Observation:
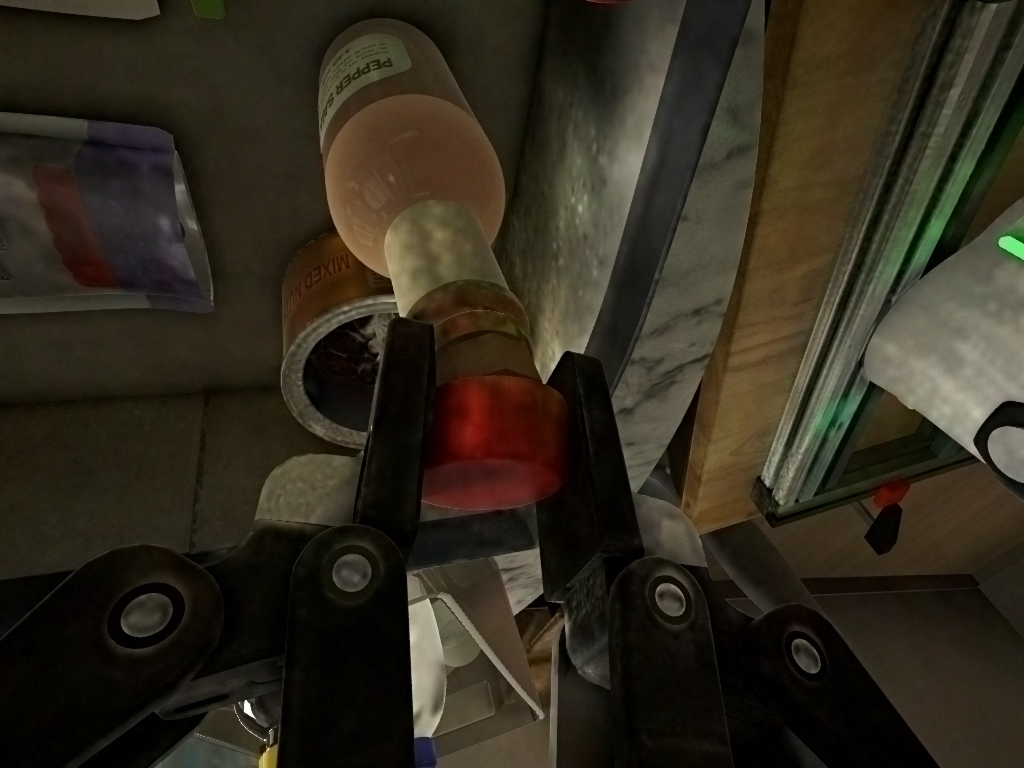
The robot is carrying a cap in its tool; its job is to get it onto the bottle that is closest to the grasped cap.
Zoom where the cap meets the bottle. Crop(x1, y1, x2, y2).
crop(340, 270, 600, 530)
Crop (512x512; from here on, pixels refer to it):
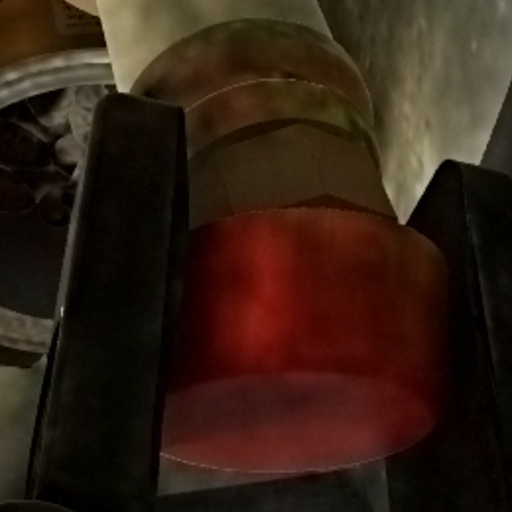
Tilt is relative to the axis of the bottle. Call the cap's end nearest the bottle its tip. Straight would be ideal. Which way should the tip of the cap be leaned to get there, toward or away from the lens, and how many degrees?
Away from the lens, 11°
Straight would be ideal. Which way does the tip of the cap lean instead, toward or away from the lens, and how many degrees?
Toward the lens, 11°
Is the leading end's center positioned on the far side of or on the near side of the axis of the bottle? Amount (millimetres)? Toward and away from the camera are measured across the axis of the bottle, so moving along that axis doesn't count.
6.1 mm to the near side
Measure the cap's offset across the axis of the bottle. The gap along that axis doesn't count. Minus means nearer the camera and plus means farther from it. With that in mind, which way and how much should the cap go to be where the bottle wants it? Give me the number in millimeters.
+6.1 mm
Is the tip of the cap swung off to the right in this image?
Yes.
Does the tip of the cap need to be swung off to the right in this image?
No.
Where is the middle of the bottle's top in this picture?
(303, 279)
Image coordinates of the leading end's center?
(294, 280)
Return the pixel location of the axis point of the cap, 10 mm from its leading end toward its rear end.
(295, 389)
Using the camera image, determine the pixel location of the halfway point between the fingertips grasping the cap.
(288, 196)
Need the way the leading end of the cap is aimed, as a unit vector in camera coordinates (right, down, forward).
[-0.03, -0.85, 0.52]
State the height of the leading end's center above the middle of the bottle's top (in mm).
5.1
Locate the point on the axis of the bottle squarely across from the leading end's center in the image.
(317, 320)
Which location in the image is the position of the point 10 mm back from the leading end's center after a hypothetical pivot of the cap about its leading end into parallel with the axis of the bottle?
(324, 370)
